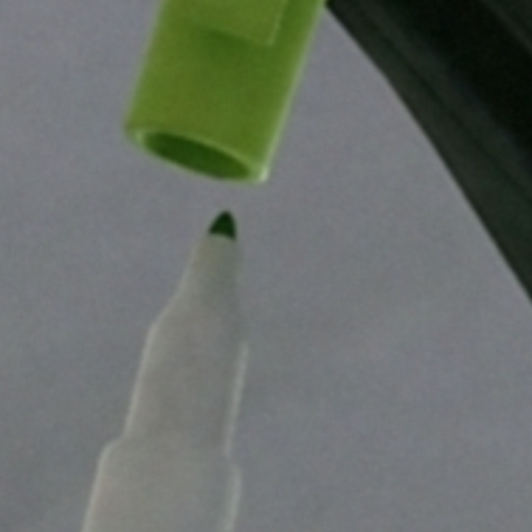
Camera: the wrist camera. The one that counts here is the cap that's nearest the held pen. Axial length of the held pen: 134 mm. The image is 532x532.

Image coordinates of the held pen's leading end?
(227, 211)
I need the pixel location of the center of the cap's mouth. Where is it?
(194, 154)
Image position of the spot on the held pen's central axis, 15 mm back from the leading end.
(193, 371)
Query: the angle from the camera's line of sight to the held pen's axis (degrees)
52
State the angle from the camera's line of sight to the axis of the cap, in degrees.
77
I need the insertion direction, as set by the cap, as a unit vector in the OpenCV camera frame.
[0.29, -0.95, 0.07]
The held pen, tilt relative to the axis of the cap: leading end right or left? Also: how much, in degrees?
4° left
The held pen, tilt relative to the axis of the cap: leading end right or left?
Left
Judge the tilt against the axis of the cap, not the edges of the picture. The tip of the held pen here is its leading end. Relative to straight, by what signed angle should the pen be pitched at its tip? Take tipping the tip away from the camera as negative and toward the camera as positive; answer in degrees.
+26°
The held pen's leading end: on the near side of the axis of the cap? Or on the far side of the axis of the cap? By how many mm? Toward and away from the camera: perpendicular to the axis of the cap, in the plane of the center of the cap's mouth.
6.6 mm to the far side
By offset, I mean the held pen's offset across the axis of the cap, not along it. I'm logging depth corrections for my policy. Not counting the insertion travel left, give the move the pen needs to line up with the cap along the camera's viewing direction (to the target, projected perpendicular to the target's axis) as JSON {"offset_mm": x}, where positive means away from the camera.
{"offset_mm": -6.6}
